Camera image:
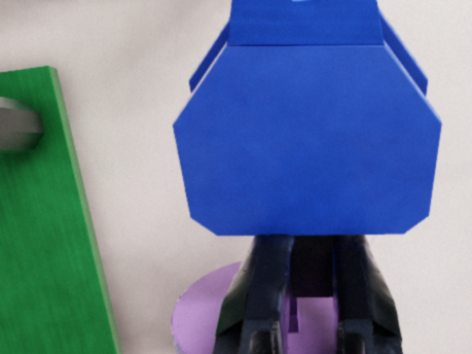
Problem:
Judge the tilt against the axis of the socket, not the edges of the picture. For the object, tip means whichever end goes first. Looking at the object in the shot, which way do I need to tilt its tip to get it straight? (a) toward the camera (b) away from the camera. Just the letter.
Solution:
a

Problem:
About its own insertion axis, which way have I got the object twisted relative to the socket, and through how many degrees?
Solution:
Clockwise, through 4.6 degrees.

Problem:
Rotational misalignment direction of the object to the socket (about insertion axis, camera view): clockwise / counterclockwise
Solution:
clockwise

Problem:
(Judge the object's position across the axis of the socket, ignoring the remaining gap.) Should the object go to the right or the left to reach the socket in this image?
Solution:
The left
